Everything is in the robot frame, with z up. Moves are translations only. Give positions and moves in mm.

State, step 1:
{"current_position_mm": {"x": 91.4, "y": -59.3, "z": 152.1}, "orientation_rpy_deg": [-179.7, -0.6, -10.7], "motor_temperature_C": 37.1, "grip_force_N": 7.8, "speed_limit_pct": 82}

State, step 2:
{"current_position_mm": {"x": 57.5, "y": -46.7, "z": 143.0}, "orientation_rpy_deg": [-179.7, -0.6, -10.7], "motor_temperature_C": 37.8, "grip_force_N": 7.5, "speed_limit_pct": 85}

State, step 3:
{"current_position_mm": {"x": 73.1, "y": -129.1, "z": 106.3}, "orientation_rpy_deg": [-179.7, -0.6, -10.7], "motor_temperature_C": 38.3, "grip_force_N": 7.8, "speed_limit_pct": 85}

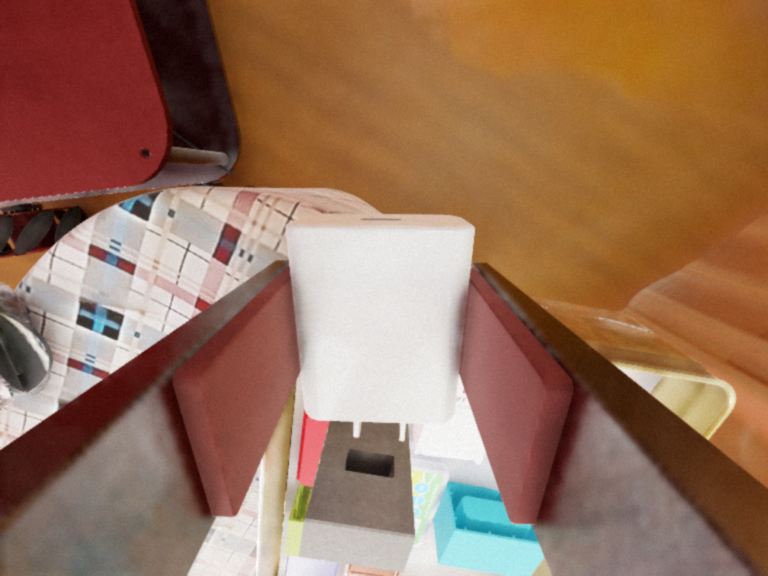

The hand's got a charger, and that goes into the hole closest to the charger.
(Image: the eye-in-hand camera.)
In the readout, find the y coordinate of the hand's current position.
-129.1
